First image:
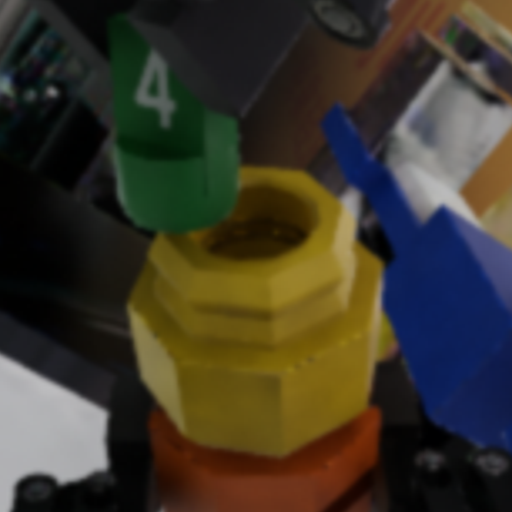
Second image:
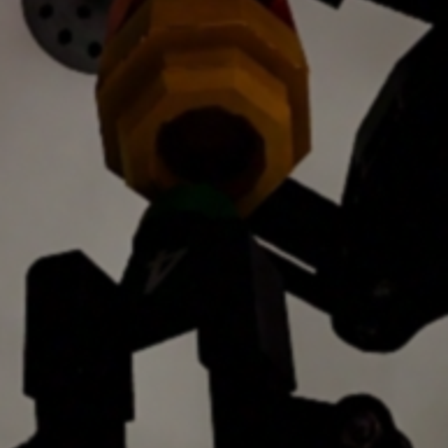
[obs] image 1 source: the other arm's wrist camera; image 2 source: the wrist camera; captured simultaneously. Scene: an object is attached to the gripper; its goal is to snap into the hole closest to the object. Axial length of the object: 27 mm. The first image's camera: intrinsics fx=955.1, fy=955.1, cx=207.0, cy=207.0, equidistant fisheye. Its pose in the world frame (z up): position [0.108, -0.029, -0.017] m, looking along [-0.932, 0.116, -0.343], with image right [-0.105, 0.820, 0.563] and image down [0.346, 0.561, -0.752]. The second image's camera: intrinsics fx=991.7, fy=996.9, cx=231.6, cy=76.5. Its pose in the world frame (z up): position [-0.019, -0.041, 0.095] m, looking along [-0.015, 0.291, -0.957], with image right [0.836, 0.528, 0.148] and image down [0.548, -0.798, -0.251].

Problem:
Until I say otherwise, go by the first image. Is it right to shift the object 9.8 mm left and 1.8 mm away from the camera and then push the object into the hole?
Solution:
No. That move goes the wrong way. Swing the object's back end 3 deg left and 11 deg towards the camera, pivoting on its leading end. Move the object 9.8 mm right and 1.8 mm away from the camera. Then guide it straight in.
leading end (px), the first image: [180, 210]
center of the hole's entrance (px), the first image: [252, 217]
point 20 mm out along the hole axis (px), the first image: [243, 94]
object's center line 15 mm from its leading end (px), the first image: [174, 107]
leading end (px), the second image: [194, 223]
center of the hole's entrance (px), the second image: [206, 158]
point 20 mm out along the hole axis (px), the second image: [209, 230]
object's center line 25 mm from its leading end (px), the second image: [168, 308]
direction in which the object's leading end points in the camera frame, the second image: [0.11, -0.33, 0.94]
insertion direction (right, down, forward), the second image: [-0.04, -0.44, 0.90]
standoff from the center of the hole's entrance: 3.8 mm
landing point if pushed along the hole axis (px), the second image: [194, 210]
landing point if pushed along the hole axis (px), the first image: [183, 231]
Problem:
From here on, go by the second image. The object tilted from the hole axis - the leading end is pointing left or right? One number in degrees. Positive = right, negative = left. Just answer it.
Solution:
9
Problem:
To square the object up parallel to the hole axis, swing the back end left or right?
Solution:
right
